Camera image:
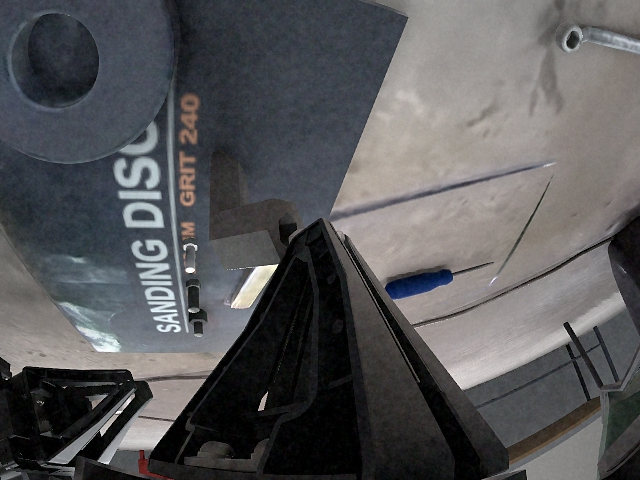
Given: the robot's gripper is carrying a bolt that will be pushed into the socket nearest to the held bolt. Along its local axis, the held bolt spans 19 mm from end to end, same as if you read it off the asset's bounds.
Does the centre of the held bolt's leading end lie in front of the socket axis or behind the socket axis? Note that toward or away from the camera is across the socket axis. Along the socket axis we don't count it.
in front

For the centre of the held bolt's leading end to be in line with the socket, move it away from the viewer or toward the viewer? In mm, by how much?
2 mm away

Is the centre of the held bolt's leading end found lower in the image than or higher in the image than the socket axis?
lower

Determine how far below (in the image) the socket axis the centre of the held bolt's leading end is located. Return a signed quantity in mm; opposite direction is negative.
+5

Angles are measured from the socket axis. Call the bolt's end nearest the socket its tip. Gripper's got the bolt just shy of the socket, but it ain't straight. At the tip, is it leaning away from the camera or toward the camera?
Away

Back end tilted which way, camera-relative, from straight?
Toward the camera.

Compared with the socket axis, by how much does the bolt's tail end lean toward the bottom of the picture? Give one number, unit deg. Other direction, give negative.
0
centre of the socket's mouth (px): (288, 231)
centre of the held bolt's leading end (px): (297, 244)
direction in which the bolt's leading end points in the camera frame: [-0.74, 0.10, 0.67]
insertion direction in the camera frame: [-0.88, 0.13, 0.46]
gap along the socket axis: 4 mm
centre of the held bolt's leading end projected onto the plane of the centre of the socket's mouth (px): (287, 245)
